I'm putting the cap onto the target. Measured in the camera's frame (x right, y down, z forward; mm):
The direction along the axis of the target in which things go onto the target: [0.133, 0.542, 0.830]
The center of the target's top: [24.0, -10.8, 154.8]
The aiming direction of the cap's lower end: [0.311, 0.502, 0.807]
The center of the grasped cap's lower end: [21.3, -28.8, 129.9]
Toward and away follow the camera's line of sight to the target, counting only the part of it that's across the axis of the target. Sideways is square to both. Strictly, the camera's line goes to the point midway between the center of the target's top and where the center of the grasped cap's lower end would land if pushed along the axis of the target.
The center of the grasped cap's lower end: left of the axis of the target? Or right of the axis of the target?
right

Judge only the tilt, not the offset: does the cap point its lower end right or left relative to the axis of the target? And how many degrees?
10 degrees right

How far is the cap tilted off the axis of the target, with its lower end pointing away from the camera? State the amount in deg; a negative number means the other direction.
2

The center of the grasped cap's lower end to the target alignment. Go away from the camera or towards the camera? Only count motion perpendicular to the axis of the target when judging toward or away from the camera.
towards
